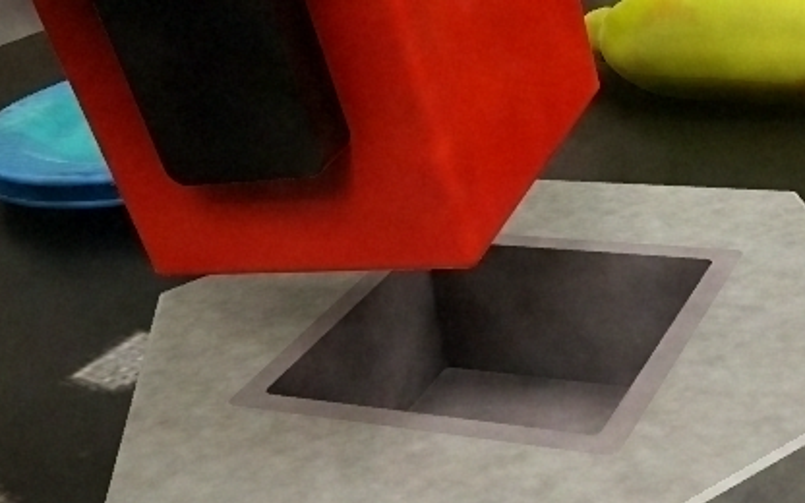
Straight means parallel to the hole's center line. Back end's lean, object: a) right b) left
b
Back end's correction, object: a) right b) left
a
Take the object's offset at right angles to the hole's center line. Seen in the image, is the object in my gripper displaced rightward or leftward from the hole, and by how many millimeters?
Leftward, 11.8 mm
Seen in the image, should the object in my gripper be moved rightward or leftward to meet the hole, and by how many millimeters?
Rightward, 11.8 mm
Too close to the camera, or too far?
Too far.
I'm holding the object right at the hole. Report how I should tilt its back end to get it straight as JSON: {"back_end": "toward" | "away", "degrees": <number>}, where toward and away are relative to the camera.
{"back_end": "away", "degrees": 3}
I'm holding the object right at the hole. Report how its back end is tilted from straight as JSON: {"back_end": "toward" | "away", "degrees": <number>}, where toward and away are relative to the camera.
{"back_end": "toward", "degrees": 3}
